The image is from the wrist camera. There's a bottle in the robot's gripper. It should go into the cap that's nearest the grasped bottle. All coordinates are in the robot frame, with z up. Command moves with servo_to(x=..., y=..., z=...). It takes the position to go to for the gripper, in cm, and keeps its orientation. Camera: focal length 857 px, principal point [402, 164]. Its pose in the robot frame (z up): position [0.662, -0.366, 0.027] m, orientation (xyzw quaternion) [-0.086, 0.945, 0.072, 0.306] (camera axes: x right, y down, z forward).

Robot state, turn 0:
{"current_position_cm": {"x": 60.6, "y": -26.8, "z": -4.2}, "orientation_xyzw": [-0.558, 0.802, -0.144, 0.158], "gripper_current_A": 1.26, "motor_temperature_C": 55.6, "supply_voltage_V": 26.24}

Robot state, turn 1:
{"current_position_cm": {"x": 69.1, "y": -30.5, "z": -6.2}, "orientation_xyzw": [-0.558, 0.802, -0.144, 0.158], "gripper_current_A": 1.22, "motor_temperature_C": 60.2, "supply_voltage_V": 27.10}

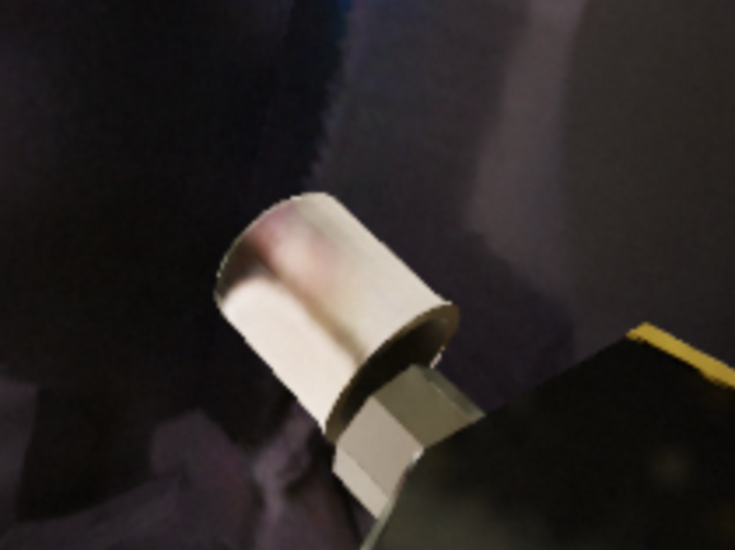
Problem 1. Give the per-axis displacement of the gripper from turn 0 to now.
{"x": 8.5, "y": -3.7, "z": -2.0}
